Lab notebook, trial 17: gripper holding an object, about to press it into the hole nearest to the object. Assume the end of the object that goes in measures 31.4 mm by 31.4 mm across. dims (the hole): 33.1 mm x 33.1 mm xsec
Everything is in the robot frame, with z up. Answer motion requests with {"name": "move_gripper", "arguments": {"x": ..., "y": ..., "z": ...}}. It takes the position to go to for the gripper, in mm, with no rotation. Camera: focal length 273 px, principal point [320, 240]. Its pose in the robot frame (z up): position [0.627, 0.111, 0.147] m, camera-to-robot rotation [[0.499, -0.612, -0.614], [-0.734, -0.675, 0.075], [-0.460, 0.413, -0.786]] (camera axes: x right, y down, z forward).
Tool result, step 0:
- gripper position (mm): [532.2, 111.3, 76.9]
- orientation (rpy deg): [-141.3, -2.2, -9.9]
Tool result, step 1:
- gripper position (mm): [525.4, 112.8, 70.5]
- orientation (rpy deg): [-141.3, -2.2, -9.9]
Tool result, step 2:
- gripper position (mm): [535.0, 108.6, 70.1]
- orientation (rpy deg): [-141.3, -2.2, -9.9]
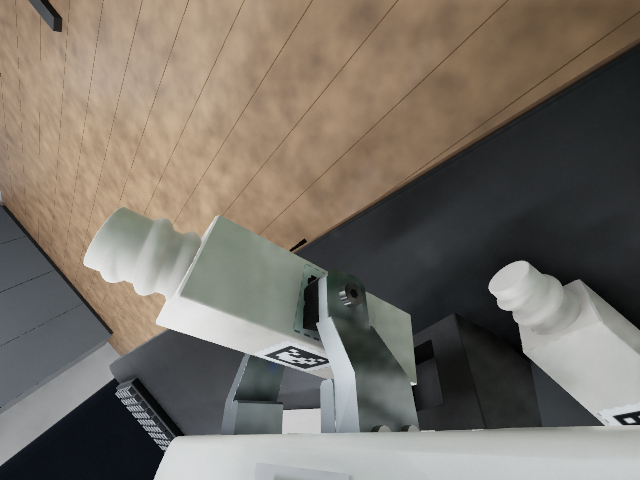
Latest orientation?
[-141.3, -2.2, -9.9]
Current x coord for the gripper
535.0 mm
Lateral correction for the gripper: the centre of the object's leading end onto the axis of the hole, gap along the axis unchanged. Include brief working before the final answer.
Now at [535.0, 108.6, 70.1]
Move by [-13.9, 0.8, -1.8]
x: 535.0 - 13.9 = 521.1
y: 108.6 + 0.8 = 109.4
z: 70.1 - 1.8 = 68.3
Answer: {"name": "move_gripper", "arguments": {"x": 521.1, "y": 109.4, "z": 68.3}}
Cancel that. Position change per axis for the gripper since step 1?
[9.6, -4.2, -0.4]
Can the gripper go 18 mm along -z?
{"name": "move_gripper", "arguments": {"x": 535.0, "y": 108.6, "z": 52.1}}
